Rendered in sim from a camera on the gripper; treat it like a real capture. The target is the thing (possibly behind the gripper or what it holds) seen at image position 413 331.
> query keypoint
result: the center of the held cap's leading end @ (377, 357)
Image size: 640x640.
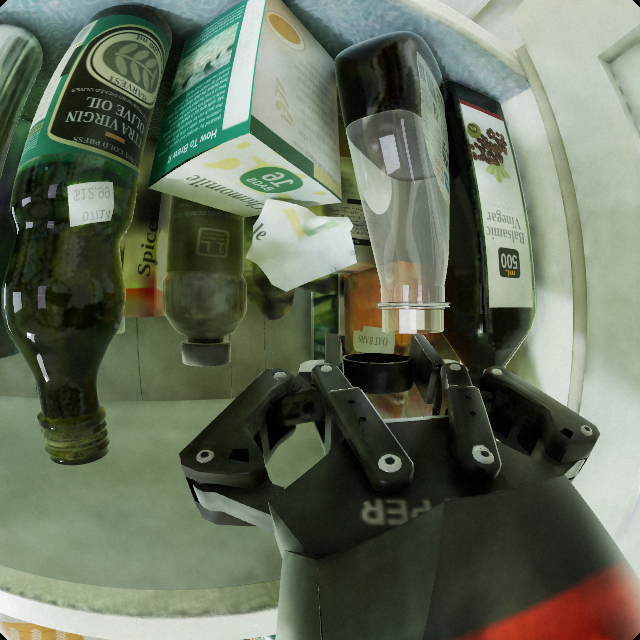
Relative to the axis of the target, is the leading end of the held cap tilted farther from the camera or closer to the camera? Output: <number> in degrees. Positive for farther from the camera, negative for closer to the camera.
-1
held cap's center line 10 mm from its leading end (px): (376, 375)
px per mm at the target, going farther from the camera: 0.2
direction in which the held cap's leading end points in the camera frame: [-0.01, -1.00, -0.03]
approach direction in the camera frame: [-0.01, -1.00, -0.02]
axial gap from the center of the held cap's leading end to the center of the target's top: 13.2 mm
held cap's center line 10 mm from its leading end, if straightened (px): (376, 375)
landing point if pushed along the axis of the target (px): (377, 332)
